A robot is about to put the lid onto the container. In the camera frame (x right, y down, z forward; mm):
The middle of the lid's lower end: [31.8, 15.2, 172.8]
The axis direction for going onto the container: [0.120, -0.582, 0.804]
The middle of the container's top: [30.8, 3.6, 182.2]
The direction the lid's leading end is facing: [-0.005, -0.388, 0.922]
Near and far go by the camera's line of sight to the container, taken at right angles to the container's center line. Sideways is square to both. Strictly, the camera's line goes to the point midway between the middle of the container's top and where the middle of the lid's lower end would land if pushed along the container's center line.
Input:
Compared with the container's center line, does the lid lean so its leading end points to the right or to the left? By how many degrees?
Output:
9° left
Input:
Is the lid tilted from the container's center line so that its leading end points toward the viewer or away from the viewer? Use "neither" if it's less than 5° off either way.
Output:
away
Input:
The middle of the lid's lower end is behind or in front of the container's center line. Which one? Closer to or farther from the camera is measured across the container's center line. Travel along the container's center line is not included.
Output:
behind
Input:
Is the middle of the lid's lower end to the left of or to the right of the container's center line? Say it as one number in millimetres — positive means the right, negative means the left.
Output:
+2
